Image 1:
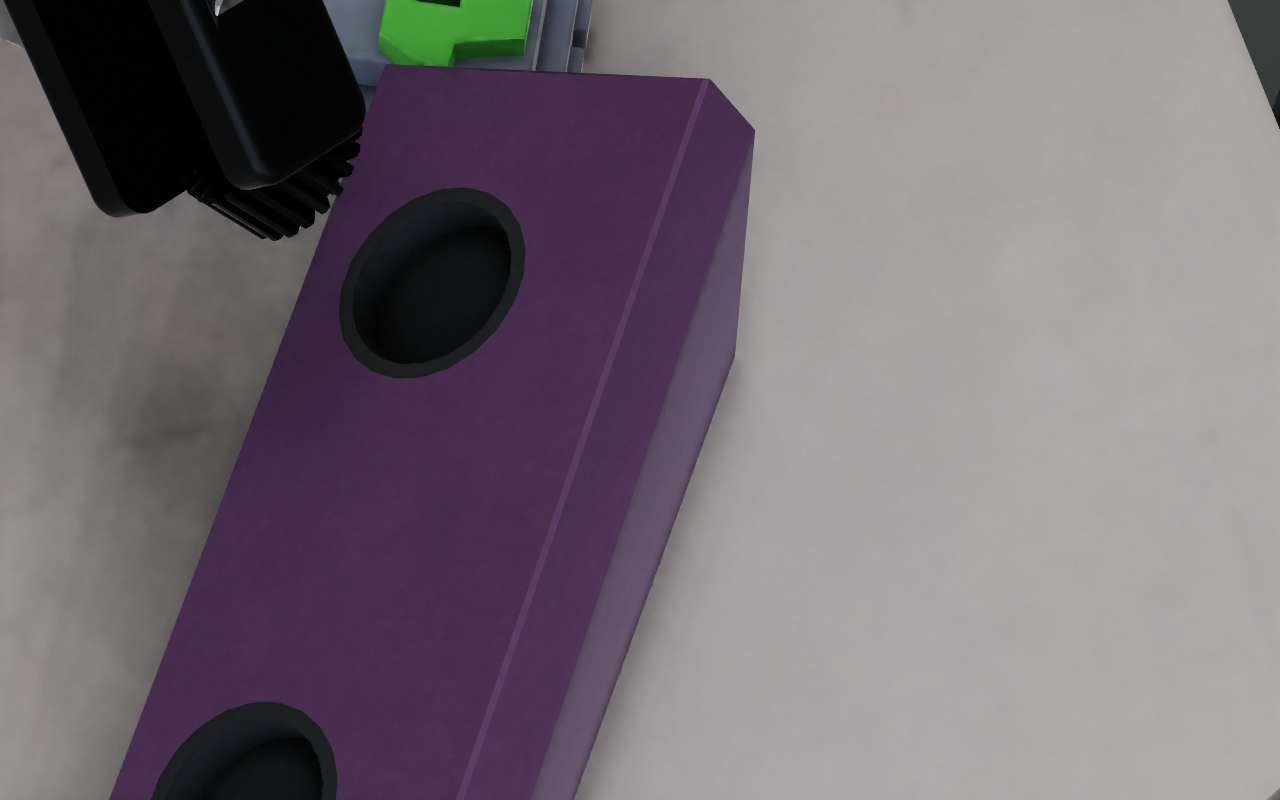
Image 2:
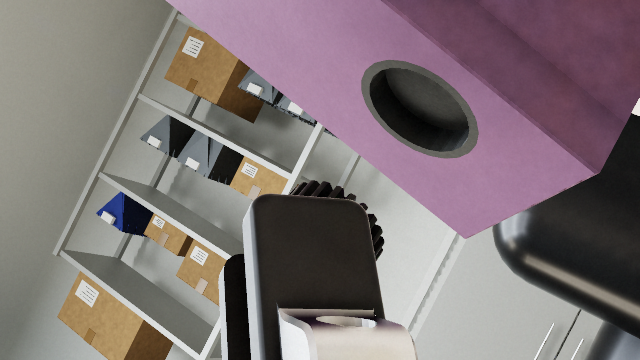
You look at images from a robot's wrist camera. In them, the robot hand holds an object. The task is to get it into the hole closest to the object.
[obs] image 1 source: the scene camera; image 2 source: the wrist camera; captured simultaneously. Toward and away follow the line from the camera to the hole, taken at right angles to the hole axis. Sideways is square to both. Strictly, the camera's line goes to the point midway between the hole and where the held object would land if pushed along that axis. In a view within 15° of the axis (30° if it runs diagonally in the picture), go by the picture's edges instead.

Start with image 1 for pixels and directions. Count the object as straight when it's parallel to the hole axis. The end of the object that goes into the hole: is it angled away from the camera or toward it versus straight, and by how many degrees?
Toward the camera, 10°
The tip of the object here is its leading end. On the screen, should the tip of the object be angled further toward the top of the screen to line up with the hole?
No
